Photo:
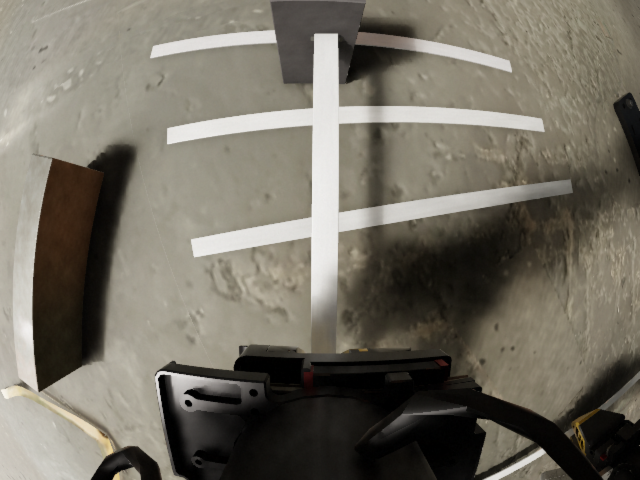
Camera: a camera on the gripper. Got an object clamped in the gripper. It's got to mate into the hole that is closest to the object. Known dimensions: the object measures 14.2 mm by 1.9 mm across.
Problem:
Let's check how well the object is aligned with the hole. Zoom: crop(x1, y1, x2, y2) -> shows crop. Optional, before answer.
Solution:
crop(280, 0, 380, 100)
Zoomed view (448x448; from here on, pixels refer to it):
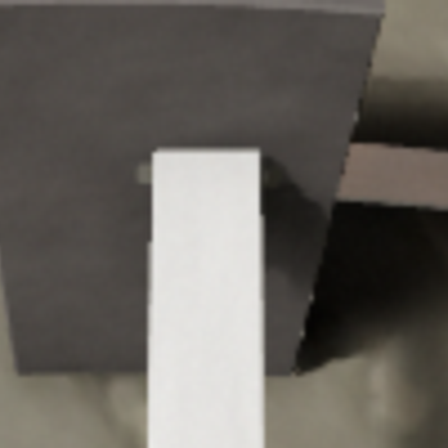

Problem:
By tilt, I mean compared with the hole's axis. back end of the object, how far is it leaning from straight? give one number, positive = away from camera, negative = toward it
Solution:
+3°

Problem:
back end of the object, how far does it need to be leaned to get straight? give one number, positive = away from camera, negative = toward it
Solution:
-3°

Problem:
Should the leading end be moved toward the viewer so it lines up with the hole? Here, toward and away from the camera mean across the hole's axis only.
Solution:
no

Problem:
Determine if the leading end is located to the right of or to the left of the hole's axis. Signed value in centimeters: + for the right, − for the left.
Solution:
-0.03
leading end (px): (206, 154)
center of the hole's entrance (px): (209, 175)
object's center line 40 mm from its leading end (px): (206, 410)
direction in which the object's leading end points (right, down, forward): [0.01, -1.00, -0.08]

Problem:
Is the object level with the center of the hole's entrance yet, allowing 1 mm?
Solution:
yes
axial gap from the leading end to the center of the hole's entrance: 0.06 cm
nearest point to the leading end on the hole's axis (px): (209, 178)
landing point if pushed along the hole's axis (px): (206, 151)
